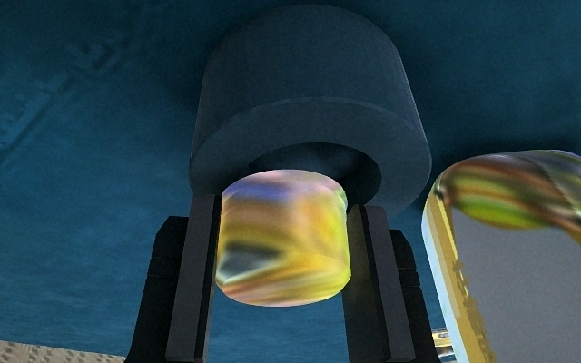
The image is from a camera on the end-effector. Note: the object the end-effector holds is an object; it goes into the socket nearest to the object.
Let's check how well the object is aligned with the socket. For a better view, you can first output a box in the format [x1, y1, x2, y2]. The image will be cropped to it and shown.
[140, 40, 460, 360]
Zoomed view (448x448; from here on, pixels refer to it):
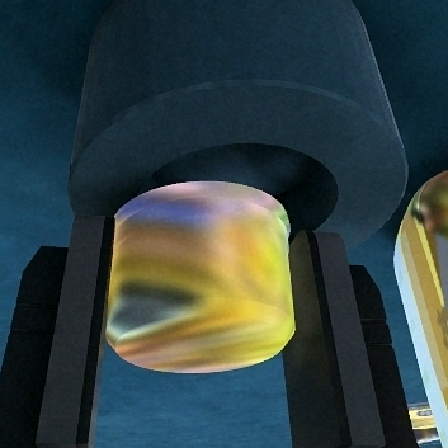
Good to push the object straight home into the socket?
Not yet. Move the object 8 mm right and 2 mm to the near side. Then push it straight in.
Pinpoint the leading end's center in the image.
(200, 230)
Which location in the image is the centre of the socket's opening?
(237, 207)
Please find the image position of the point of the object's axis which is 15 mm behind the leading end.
(201, 301)
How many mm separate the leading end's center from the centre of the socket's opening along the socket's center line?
4 mm
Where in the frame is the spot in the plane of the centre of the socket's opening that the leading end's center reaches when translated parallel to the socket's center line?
(199, 214)
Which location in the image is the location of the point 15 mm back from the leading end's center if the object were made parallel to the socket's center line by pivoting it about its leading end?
(201, 300)
